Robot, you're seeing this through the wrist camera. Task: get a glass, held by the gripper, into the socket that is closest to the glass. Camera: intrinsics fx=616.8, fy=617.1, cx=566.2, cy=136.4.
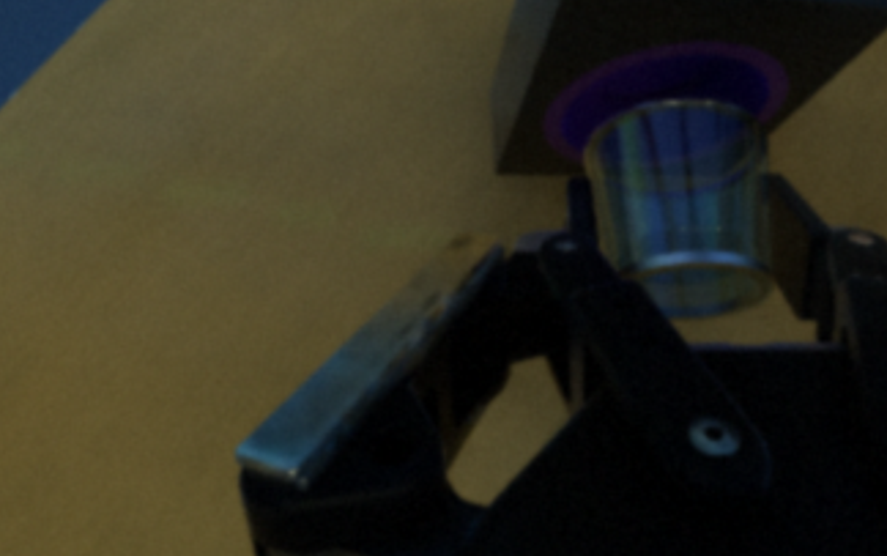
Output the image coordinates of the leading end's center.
(674, 152)
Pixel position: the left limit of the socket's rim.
(564, 137)
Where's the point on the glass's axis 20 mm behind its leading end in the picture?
(681, 218)
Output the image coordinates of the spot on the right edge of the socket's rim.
(769, 92)
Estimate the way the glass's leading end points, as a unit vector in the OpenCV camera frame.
[0.00, -0.82, 0.57]
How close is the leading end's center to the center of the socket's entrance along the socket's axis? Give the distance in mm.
6.8 mm
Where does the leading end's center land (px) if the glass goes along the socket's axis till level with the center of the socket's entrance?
(669, 130)
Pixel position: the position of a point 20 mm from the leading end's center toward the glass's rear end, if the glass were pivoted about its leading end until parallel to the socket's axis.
(689, 221)
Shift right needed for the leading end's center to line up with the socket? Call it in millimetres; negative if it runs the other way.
-0.5
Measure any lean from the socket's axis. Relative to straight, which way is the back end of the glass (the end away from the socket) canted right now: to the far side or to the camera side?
Camera side
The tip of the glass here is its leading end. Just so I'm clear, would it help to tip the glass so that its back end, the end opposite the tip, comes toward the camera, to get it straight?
No
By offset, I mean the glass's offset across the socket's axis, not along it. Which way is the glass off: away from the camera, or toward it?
away
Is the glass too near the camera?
No
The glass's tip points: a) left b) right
b
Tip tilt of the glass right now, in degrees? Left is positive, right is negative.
-5°
